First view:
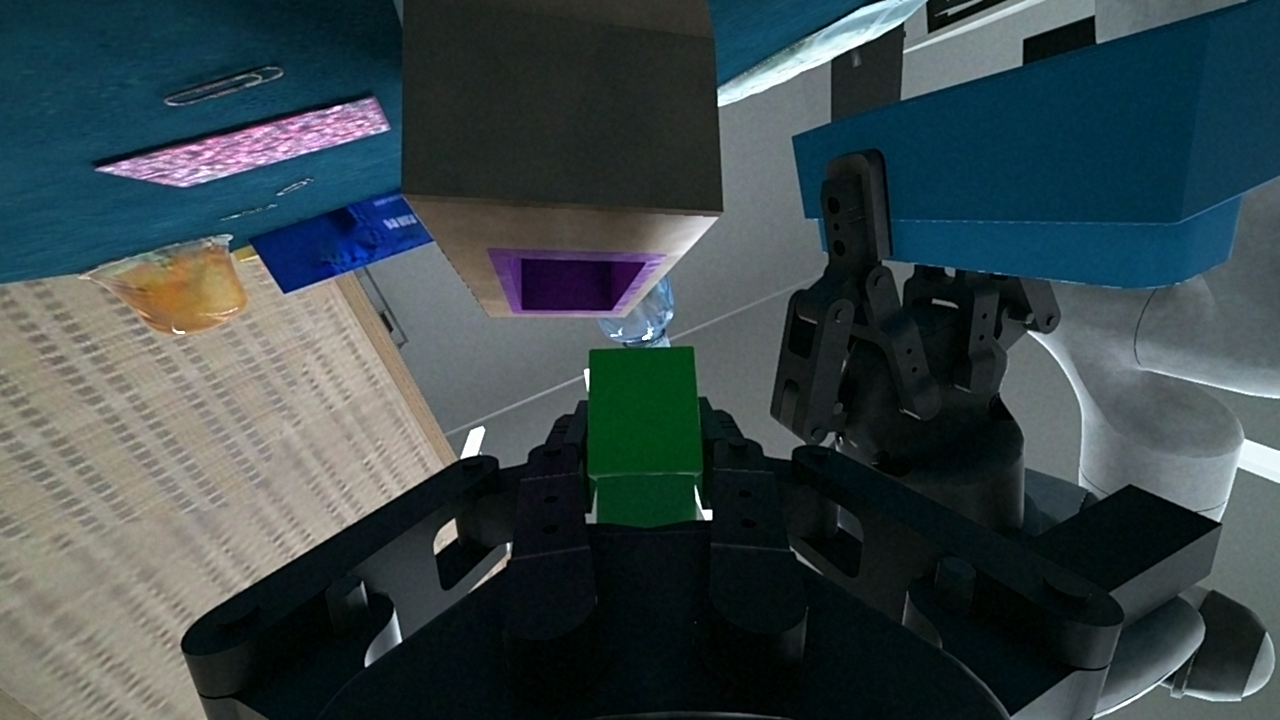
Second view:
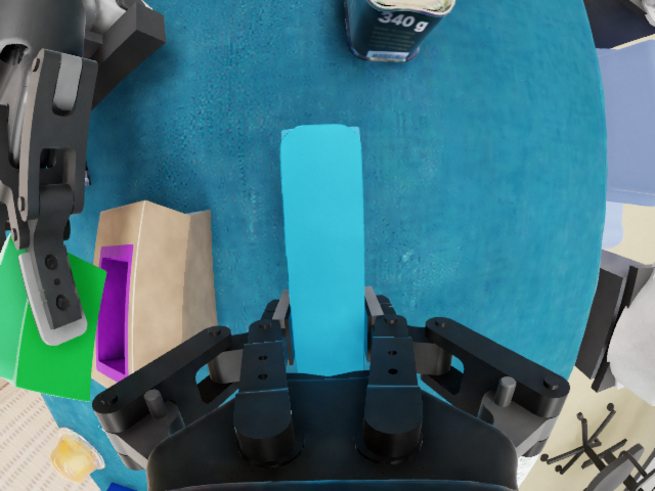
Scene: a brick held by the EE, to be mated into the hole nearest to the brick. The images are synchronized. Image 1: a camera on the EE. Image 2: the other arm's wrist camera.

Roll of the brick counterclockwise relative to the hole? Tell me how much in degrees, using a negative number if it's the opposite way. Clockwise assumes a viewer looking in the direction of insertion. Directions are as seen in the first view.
12

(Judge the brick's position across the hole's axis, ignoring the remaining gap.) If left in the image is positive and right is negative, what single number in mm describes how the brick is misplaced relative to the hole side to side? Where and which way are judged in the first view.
-23.1 mm

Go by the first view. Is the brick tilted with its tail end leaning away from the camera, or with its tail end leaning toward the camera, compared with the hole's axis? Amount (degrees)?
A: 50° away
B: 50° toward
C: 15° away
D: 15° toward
D

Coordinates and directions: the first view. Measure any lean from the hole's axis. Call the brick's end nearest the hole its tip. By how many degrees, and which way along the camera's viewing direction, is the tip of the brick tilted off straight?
15° away from the camera

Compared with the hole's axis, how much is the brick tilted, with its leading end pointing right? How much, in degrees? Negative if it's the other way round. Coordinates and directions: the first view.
1

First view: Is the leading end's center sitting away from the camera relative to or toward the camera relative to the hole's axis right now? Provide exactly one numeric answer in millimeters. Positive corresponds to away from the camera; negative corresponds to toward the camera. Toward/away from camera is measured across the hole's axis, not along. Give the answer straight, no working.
12.0

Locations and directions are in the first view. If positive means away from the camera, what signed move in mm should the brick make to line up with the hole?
-12.0 mm

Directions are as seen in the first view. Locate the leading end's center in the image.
(642, 378)

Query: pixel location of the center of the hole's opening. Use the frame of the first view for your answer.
(572, 291)

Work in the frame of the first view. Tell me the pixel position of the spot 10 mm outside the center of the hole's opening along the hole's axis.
(572, 321)

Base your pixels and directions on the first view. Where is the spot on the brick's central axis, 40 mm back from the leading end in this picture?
(645, 495)

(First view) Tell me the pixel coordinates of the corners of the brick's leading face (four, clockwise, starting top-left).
(588, 348), (694, 345), (678, 398), (605, 400)

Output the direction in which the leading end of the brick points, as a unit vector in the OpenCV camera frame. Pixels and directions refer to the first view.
[-0.03, -0.94, 0.33]

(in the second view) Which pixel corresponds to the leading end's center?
(83, 335)

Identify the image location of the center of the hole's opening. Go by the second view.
(110, 313)

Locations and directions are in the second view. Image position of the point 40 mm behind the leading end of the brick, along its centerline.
(10, 309)

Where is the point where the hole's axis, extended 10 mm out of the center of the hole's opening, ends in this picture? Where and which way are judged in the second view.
(96, 312)

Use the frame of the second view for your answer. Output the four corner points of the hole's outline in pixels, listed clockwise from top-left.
(102, 257), (128, 257), (125, 375), (98, 360)

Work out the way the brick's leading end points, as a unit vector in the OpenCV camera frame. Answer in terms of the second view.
[0.40, 0.41, 0.82]

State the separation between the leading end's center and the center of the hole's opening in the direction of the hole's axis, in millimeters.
29.0 mm

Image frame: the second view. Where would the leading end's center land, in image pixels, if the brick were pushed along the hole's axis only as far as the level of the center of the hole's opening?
(130, 334)

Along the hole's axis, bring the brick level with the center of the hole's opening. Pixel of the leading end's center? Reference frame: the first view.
(639, 297)
